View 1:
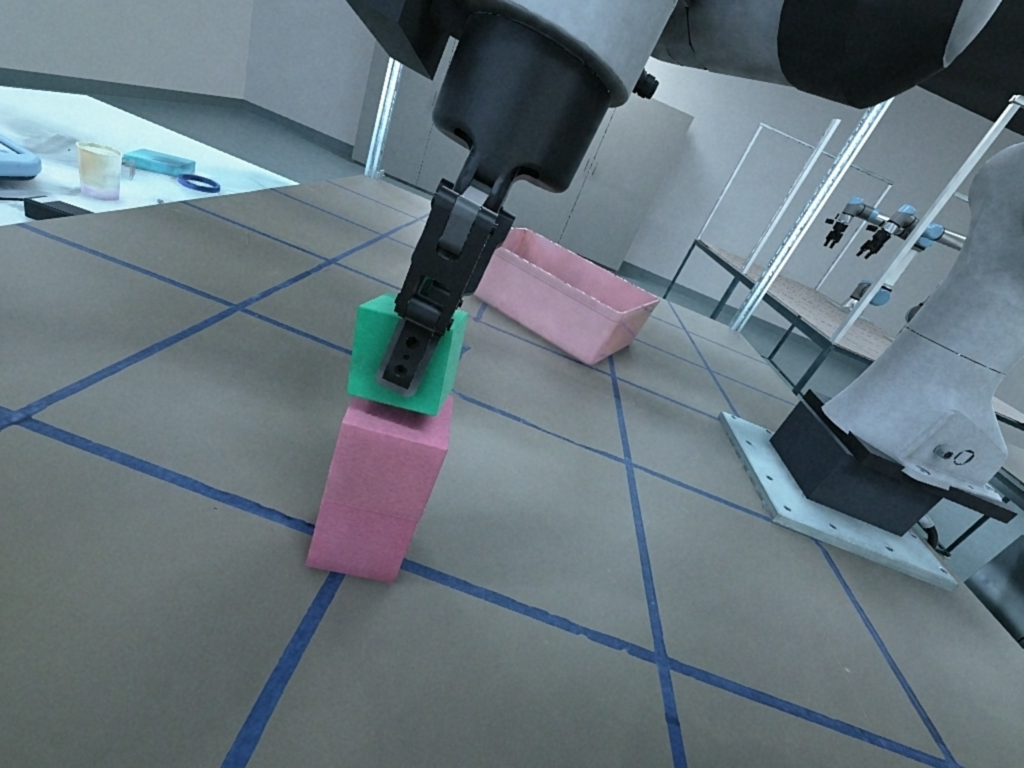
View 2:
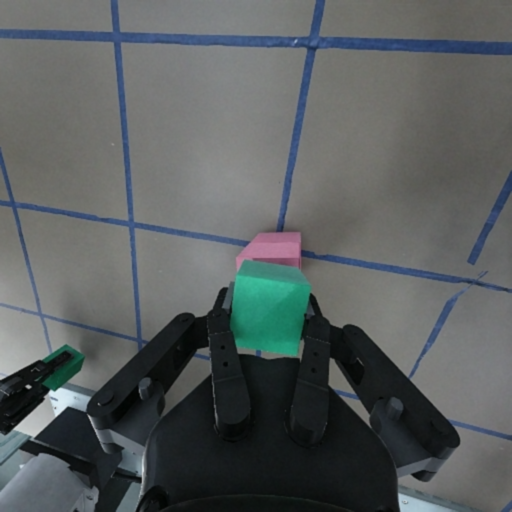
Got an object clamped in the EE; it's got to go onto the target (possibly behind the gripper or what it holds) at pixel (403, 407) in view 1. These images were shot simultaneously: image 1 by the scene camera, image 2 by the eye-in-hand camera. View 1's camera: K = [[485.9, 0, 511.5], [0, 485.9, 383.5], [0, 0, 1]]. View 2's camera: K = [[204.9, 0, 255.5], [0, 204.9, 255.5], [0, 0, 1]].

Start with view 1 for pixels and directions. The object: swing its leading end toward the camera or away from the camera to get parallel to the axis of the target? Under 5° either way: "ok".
away
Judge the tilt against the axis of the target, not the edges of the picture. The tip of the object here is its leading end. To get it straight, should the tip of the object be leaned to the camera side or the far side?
Lean it 9.0° to the far side.
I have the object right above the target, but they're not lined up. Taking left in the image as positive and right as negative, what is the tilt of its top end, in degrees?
7.2°
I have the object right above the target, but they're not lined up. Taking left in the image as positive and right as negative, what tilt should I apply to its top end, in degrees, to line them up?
-7.2°
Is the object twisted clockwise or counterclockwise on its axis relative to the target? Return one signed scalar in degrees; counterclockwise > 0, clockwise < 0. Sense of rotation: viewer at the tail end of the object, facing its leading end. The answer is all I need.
-10.7
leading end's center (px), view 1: [403, 390]
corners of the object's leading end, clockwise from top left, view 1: [345, 394], [376, 368], [453, 387], [436, 417]
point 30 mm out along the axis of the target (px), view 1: [417, 365]
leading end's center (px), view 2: [266, 290]
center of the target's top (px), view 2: [267, 287]
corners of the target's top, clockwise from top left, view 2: [235, 257], [299, 257], [298, 317], [240, 313]
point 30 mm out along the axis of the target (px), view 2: [262, 304]
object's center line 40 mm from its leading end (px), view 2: [267, 310]
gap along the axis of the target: 11 mm
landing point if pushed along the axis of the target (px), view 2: [268, 285]
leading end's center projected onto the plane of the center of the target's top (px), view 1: [399, 405]
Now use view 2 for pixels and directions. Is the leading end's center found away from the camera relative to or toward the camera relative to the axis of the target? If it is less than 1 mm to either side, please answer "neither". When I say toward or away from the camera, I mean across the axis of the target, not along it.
toward
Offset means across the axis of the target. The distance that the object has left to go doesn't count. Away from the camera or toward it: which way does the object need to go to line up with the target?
away
